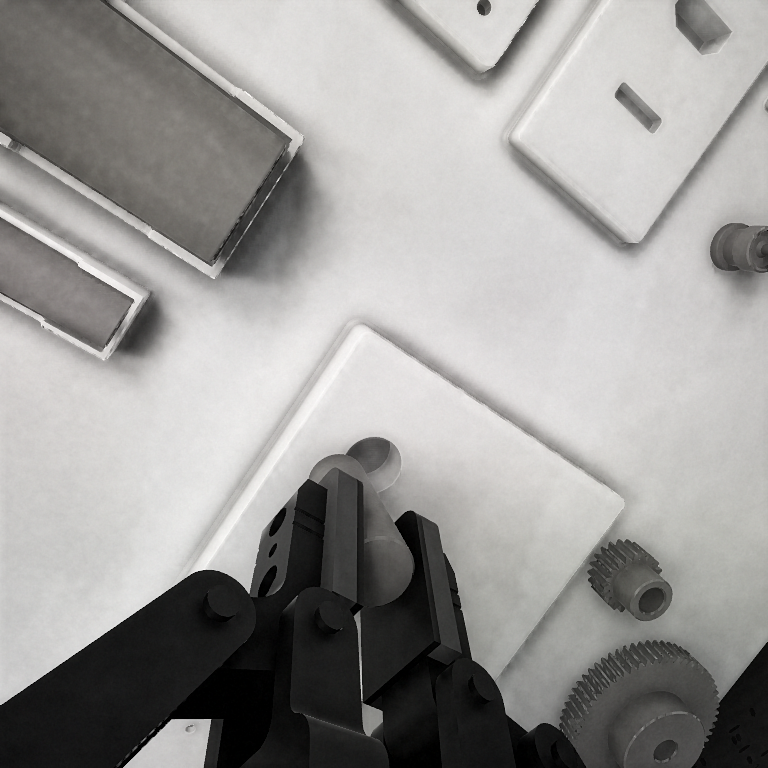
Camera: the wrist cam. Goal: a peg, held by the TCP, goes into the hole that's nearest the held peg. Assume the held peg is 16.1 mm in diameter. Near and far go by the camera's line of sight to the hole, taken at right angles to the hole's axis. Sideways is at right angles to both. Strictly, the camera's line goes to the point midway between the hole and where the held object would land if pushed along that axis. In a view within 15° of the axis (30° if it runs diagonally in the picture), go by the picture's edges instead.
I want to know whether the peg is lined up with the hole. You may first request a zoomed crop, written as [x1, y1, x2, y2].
[210, 410, 460, 660]
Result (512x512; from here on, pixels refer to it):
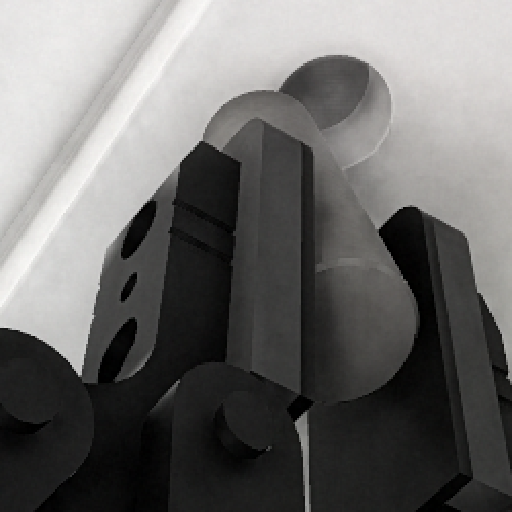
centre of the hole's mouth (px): (332, 113)
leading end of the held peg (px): (259, 145)
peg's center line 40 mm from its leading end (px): (322, 289)
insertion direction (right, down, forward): [-0.23, -0.26, 0.94]
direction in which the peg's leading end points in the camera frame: [-0.24, -0.23, 0.94]
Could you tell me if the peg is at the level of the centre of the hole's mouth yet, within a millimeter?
yes
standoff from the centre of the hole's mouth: 0.5 mm
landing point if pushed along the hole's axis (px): (259, 143)
